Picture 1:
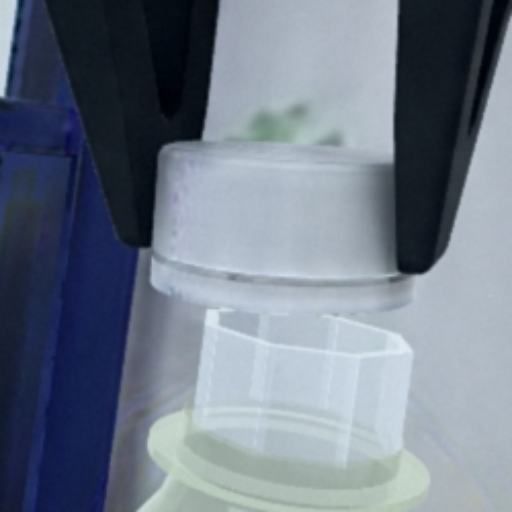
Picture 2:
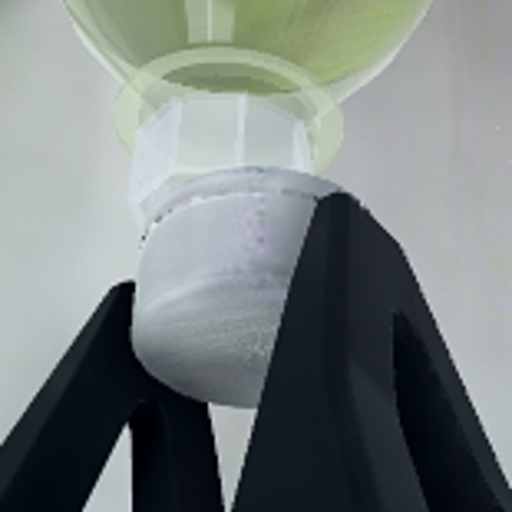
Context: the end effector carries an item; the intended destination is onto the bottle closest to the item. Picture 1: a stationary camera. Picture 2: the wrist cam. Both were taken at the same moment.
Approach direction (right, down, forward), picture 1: [-0.13, 0.99, 0.02]
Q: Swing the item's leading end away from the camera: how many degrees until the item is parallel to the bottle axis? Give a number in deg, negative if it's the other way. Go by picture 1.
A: -3
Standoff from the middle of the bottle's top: 4.0 mm
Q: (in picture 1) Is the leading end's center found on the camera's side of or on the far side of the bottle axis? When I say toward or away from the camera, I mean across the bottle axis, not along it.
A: Far side
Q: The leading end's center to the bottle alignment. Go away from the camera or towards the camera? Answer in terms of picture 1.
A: Towards
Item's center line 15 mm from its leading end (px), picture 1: (289, 158)
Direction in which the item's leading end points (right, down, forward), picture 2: [0.04, -0.75, 0.66]
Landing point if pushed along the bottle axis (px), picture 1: (277, 319)
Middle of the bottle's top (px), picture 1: (305, 329)
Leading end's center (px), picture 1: (282, 285)
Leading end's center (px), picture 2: (260, 244)
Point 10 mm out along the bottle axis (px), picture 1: (317, 242)
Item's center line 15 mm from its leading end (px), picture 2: (257, 346)
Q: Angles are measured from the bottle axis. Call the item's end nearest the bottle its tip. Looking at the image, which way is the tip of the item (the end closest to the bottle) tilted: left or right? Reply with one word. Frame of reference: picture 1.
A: right
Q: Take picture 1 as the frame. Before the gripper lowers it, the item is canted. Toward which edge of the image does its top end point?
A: Left
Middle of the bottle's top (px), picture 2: (221, 216)
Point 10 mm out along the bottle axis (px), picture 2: (217, 283)
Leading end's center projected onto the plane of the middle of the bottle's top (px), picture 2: (261, 217)
